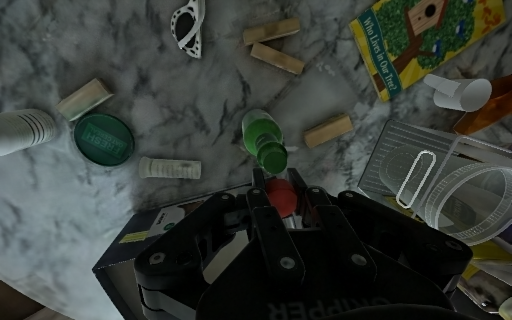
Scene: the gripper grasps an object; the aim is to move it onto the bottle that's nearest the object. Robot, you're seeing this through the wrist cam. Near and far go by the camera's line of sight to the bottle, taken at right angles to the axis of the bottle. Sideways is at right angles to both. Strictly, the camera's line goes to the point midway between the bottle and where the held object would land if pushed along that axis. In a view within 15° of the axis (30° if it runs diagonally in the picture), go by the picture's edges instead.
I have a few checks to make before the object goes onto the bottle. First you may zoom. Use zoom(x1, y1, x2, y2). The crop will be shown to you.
zoom(220, 130, 320, 230)
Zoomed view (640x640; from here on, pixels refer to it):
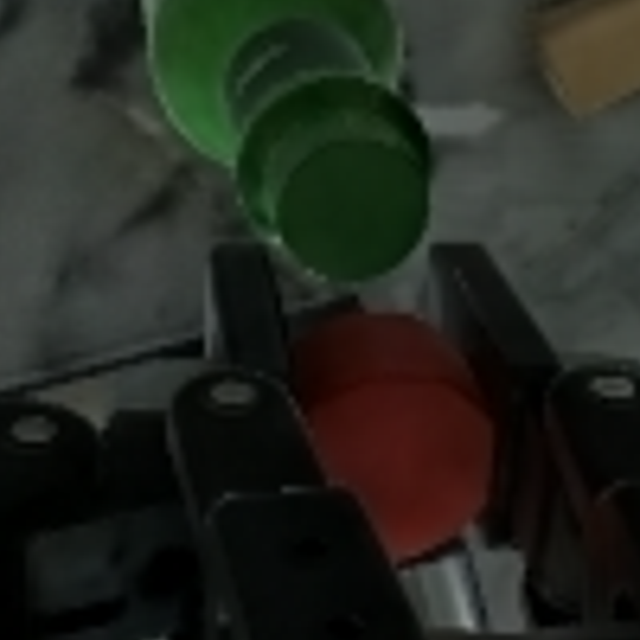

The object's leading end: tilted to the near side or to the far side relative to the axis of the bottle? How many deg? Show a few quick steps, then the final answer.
If it were straight, the object would be seen about 32° from end-on
It's seen about 32° from end-on
Its rear end leans 32 - 32 = 0°
Answer: 0°

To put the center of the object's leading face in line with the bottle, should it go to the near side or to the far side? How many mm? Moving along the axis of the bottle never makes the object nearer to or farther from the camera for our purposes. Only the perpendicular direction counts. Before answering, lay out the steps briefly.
Leading end at x=367, y=400, bottle at x=353, y=212
Gap along the axis ≈ 28.5 mm
Pushed straight on, it lands at x=330, y=294
Its miss has a component of 67.4 px to the far side
Scale that way ≈ 6.84 px/mm
Offset = 67.4 / 6.84 = 9.9 mm
Answer: near side, 9.9 mm

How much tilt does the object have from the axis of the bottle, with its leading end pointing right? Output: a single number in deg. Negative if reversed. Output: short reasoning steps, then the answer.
Leading end at x=367, y=400
10 mm back along its center line: x=384, y=448
If it were straight, that would be at x=383, y=447
The difference has a component of 0.3 px right
At about 9.33 px/mm, that's 0.3 / 9.33 = 0.0 mm
Its rear end leans asin(0.0 / 10) = 0° that way
Answer: 0
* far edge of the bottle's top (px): x=379, y=278
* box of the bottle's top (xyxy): [277, 139, 430, 283]
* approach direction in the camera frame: [-0.08, -0.36, 0.93]
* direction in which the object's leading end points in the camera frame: [-0.09, -0.36, 0.93]
